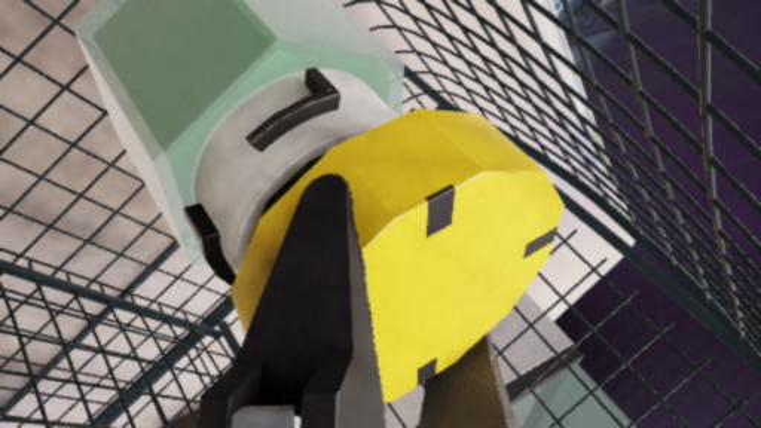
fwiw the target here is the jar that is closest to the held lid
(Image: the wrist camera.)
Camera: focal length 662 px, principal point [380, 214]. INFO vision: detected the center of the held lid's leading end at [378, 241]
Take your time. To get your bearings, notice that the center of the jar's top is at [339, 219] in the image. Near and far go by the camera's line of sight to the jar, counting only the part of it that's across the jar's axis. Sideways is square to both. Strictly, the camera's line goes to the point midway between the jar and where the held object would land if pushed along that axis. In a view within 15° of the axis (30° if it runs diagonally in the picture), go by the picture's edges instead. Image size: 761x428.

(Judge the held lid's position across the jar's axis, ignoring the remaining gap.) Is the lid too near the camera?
No
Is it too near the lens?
No
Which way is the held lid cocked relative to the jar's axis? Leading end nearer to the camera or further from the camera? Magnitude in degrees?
0°
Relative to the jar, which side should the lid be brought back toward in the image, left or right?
Left
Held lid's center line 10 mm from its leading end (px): [407, 276]
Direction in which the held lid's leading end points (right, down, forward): [-0.55, -0.64, 0.54]
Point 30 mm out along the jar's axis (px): [425, 328]
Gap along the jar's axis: 9 mm
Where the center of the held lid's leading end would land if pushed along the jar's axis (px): [355, 213]
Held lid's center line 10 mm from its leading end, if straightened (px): [407, 276]
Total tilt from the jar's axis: 0°
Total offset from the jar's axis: 4 mm
